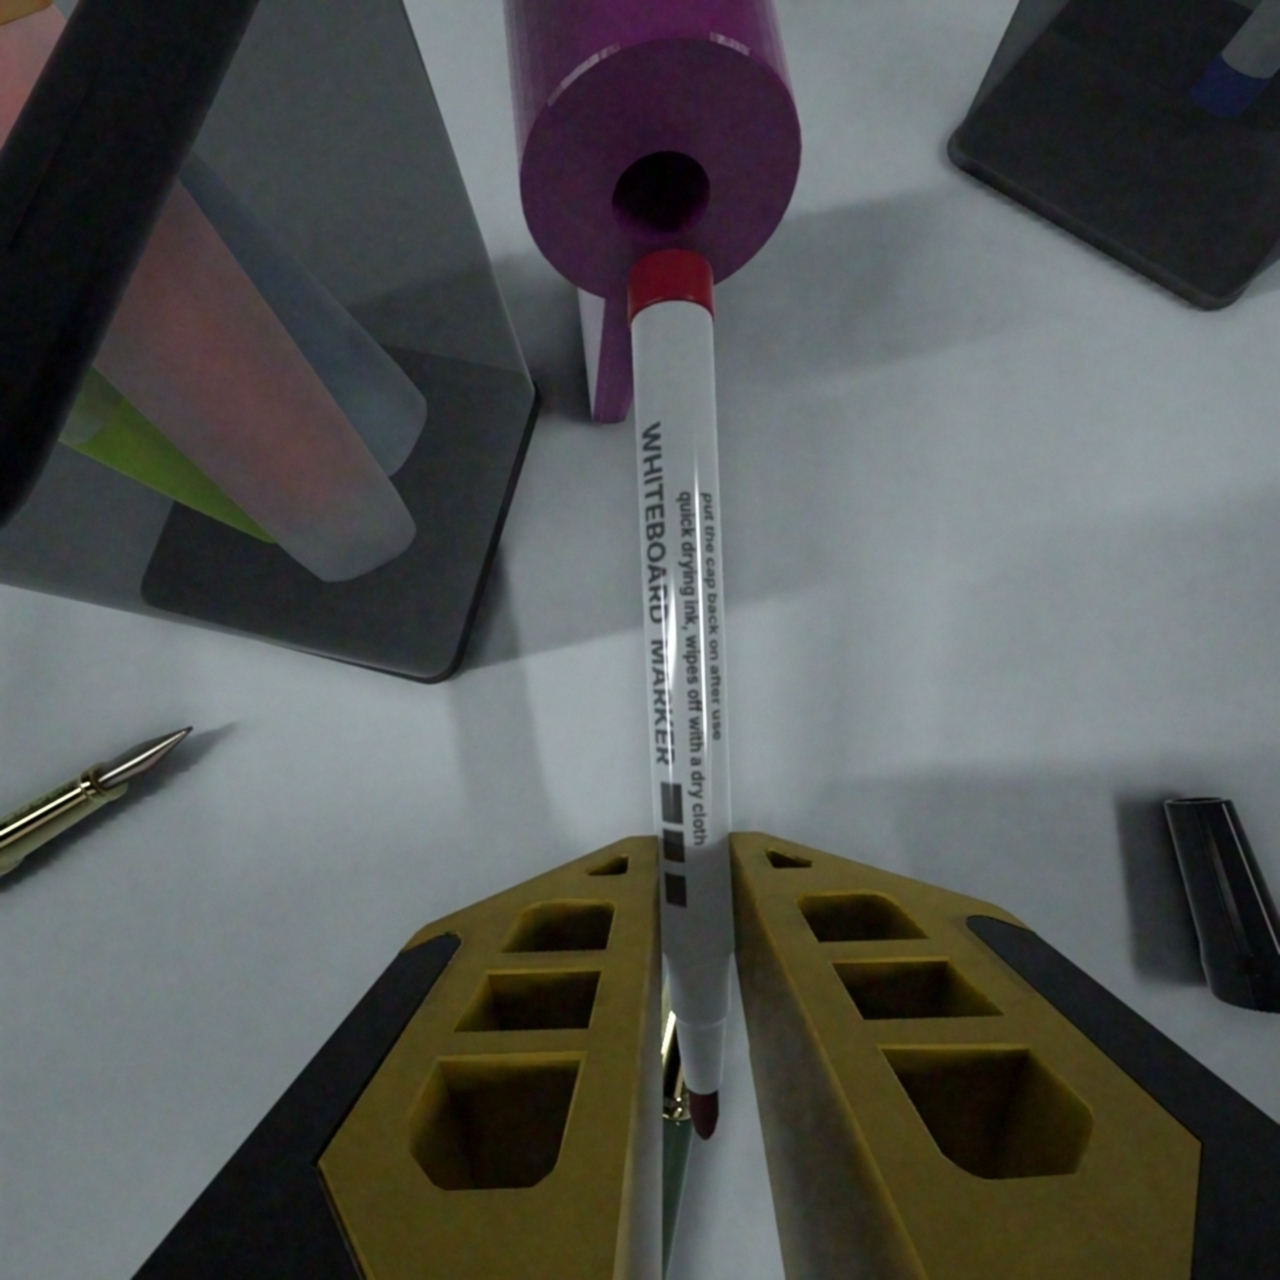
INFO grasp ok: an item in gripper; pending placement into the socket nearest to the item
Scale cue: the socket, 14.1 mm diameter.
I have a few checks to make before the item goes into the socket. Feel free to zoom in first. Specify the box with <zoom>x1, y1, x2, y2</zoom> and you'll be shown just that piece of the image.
<zoom>260, 0, 920, 660</zoom>
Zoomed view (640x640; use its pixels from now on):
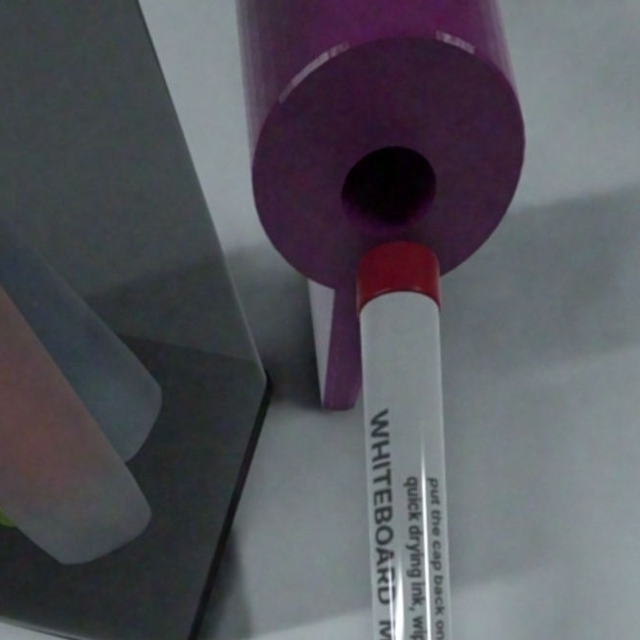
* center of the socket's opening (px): x=388, y=195
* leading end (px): x=397, y=268
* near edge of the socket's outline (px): x=381, y=148
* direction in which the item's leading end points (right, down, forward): [-0.04, -1.00, 0.01]
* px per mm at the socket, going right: 6.9
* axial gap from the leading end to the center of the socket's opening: 6.0 mm
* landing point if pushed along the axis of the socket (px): x=392, y=235
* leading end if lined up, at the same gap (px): x=393, y=229
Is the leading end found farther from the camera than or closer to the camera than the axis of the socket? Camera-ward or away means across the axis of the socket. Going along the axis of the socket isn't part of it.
farther
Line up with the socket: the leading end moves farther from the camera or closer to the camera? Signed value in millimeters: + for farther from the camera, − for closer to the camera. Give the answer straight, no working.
-7.1
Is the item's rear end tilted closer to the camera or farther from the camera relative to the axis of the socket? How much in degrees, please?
farther, 9.2 deg
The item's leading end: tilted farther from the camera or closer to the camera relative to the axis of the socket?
closer
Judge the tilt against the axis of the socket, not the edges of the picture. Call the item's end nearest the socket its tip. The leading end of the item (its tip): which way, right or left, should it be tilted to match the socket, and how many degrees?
Left, 5.8°
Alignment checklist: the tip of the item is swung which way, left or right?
right
